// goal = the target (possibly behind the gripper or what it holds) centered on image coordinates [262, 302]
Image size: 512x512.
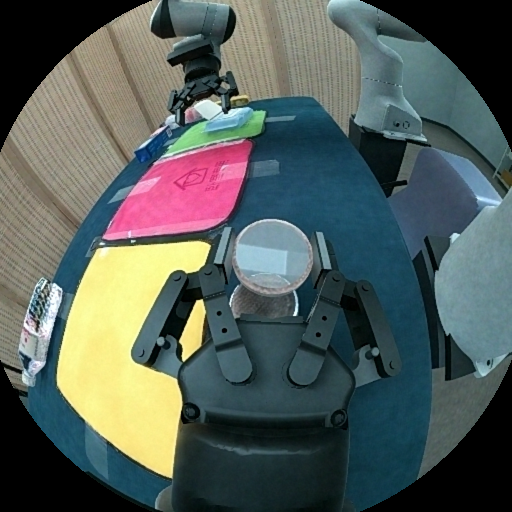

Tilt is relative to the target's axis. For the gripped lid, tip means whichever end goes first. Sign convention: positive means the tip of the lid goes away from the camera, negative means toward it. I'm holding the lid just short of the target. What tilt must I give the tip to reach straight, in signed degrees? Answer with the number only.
-11

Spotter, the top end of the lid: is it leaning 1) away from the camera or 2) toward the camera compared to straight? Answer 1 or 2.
2

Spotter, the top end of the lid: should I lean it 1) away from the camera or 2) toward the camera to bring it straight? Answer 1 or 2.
1

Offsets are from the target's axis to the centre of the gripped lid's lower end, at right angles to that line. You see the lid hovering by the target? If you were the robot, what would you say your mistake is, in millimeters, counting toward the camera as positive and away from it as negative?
-23.4 mm

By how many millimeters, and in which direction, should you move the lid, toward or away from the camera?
23.4 mm toward the camera

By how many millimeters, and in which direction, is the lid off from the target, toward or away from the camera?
23.4 mm away from the camera

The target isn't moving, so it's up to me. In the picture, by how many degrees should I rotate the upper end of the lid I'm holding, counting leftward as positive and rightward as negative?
7°

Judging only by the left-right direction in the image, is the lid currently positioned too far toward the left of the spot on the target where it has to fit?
No

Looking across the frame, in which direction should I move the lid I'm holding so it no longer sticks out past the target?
To the left.

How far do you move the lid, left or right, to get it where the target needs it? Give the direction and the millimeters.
17.5 mm left
